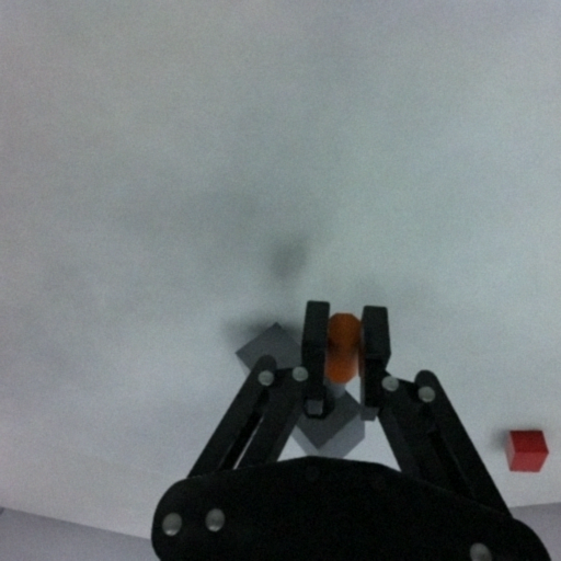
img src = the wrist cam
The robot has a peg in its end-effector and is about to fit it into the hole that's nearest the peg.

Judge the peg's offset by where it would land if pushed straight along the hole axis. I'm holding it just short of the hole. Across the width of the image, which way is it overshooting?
To the right.

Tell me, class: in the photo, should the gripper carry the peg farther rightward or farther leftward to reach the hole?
It should carry it farther leftward.

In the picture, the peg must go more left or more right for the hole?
More left

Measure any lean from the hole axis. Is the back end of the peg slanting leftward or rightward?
It slants rightward.

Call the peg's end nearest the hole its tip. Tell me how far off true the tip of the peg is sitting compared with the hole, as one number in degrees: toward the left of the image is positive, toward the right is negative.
5°
